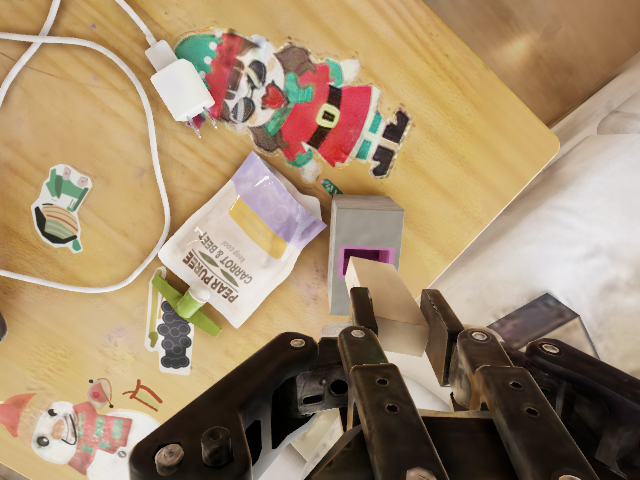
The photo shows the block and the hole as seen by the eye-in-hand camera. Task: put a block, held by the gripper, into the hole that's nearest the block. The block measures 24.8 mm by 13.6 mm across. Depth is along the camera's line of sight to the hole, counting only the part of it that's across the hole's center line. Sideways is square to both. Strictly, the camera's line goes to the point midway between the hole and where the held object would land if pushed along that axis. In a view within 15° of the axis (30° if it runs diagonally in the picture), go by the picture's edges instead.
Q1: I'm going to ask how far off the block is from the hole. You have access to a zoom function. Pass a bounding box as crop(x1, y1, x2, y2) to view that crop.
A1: crop(280, 190, 460, 370)
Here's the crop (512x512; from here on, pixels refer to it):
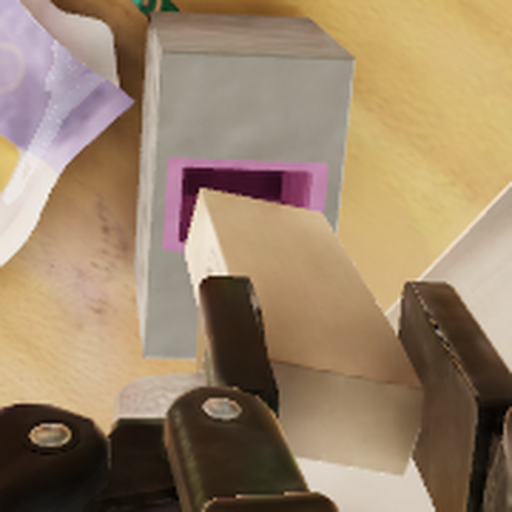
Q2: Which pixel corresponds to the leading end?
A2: [253, 232]
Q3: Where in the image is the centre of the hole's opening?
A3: [245, 207]
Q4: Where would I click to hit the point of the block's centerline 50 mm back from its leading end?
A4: [298, 341]
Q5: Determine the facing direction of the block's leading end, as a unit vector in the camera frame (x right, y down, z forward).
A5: [-0.02, -0.26, 0.96]
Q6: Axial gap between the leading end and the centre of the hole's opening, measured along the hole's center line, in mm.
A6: 32.2 mm
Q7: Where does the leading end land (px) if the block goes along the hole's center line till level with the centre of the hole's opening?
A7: [233, 182]
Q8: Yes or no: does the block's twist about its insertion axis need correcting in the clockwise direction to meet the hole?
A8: No
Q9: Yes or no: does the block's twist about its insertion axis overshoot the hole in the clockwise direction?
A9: Yes
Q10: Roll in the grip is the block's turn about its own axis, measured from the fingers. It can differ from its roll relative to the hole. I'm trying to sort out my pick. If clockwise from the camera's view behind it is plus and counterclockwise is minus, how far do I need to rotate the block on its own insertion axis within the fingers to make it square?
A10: -11°
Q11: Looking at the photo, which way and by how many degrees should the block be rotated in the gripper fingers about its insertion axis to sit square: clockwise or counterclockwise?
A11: counterclockwise, 11°
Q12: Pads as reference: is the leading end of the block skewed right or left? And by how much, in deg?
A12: Left, 2°
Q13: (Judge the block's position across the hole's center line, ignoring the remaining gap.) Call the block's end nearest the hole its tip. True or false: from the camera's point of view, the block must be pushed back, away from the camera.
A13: True
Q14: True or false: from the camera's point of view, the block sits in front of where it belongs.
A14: True
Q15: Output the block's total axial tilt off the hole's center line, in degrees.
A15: 0°
